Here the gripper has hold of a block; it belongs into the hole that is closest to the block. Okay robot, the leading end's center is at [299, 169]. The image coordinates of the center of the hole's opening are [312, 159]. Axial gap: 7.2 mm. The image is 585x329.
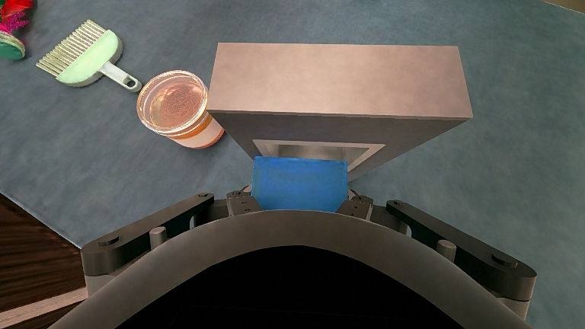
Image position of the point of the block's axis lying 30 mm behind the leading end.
[298, 205]
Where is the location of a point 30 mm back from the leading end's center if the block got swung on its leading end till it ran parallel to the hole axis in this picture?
[298, 205]
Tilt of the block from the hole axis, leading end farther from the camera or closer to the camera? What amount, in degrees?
Farther, 1°
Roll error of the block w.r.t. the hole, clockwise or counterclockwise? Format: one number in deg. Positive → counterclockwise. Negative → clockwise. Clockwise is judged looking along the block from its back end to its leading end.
-1
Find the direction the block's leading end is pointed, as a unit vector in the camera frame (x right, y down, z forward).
[0.06, -0.96, 0.26]
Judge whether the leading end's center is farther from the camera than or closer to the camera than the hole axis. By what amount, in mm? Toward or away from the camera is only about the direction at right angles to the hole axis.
Unclear from this view: probably between 3 mm closer and 10 mm farther. A closer look or another angle would help.
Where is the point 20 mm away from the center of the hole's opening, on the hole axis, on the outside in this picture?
[312, 184]
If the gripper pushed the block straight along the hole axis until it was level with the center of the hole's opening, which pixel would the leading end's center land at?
[300, 160]
